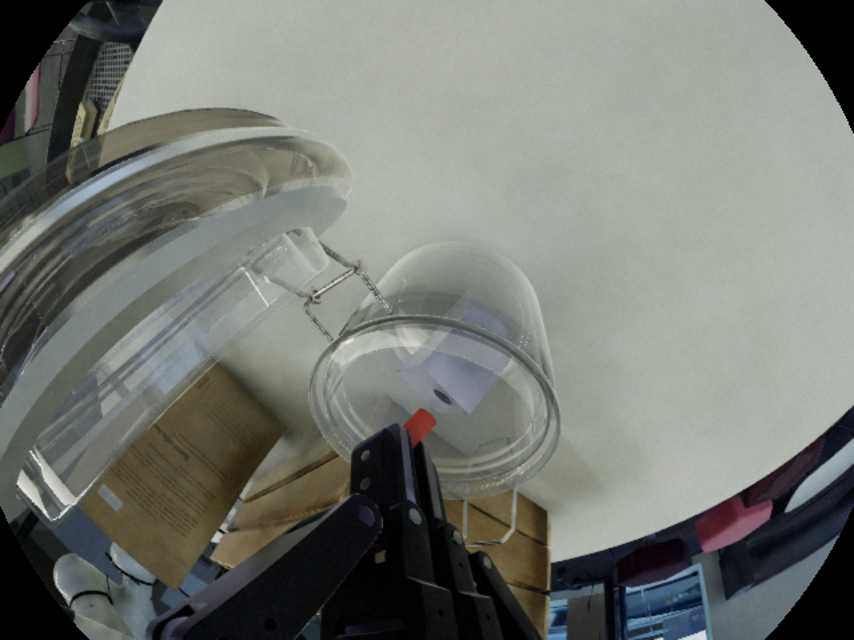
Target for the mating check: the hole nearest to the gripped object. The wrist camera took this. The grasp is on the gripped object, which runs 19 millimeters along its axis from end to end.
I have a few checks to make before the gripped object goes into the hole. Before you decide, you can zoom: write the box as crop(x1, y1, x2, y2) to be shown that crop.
crop(350, 320, 490, 460)
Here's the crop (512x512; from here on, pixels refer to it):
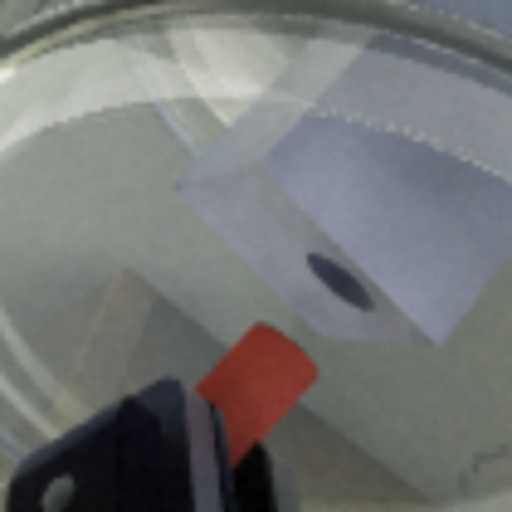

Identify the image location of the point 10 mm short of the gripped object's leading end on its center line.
(231, 413)

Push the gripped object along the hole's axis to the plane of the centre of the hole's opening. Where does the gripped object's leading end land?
(346, 279)

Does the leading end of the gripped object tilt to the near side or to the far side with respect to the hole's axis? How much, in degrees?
0°

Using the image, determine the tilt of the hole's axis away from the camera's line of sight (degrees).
73°

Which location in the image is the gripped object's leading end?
(289, 347)

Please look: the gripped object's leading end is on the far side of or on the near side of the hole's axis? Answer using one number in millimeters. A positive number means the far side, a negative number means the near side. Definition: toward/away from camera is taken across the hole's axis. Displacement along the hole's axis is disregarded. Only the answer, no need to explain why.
-2.6

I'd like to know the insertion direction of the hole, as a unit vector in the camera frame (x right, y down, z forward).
[0.63, -0.65, 0.43]

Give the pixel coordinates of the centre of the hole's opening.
(340, 282)

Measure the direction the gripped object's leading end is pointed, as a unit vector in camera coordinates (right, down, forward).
[0.64, -0.65, 0.42]
